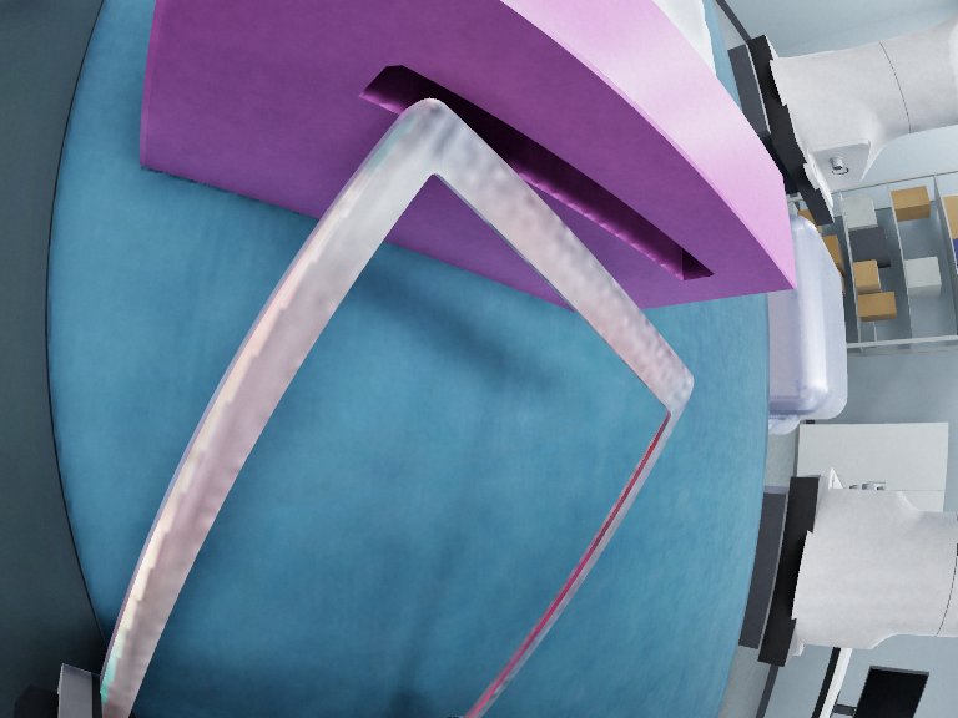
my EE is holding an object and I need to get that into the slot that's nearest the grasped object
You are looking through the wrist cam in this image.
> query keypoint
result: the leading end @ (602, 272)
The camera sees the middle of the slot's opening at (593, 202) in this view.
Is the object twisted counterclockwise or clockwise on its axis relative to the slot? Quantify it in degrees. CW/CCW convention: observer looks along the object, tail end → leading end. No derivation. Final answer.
0.0°

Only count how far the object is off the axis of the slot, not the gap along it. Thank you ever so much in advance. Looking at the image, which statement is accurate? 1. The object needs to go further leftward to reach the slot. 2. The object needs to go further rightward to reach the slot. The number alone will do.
1

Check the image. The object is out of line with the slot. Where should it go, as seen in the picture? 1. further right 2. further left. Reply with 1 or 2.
2

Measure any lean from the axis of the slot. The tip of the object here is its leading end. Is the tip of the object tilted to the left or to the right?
The tip is tilted to the right.
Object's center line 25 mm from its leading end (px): (528, 403)
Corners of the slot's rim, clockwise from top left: (392, 60), (716, 275), (682, 280), (358, 96)
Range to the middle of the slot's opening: 8.5 cm
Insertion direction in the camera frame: [0.11, -0.98, 0.16]
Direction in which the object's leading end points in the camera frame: [0.51, -0.86, 0.10]
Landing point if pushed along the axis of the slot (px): (603, 203)
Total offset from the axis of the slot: 1.9 mm
